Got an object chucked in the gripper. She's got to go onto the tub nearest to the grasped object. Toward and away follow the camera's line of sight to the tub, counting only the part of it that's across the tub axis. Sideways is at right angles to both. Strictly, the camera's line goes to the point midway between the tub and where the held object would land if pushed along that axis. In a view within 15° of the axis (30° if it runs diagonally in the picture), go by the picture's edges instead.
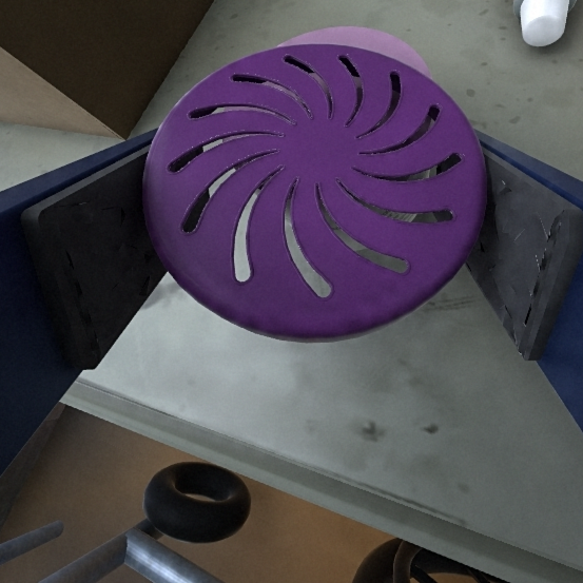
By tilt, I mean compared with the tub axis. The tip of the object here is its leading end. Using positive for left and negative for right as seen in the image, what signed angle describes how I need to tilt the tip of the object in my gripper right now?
-13.1°
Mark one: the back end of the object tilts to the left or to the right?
right
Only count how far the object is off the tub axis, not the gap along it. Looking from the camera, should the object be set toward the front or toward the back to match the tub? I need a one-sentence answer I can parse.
It should be set toward the back.
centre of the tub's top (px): [322, 101]
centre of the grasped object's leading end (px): [320, 172]
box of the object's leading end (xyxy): [158, 67, 474, 342]
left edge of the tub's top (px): [222, 143]
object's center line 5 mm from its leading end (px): [319, 158]
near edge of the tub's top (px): [363, 189]
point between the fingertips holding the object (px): [322, 170]
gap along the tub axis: 7.7 mm
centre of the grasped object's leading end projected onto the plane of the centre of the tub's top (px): [329, 188]
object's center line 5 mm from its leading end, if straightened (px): [313, 160]
